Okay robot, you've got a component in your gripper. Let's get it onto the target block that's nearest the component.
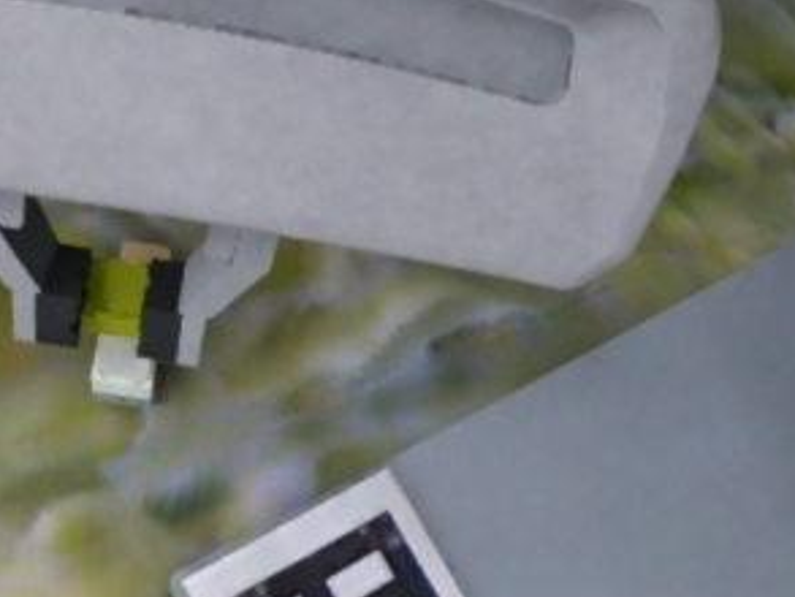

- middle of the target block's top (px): [128, 337]
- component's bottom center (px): [118, 306]
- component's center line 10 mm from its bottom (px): [117, 288]
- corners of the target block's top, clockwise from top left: [110, 294], [161, 302], [148, 381], [95, 373]
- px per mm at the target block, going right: 3.8
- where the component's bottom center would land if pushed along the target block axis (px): [118, 324]
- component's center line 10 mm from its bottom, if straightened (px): [118, 289]

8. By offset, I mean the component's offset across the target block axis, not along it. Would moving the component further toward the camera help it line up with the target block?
Yes

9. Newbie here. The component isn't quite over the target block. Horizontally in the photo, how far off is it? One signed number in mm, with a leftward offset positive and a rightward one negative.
+2.8 mm

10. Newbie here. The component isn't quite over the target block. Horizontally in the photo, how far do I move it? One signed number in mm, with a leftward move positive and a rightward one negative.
-2.8 mm

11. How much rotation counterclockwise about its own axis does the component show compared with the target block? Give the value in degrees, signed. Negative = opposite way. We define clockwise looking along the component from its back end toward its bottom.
1.7

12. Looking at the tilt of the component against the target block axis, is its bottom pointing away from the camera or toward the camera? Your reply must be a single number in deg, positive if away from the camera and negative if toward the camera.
-0.9

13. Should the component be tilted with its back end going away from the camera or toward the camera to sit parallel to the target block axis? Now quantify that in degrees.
toward, 0.9°

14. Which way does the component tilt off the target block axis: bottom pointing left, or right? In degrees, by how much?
right, 0.5°

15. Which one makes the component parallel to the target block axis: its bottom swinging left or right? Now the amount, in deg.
left, 0.5°

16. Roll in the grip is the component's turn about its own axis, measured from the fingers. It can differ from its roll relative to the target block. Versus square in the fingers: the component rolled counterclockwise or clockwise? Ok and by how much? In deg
counterclockwise, 1.7°
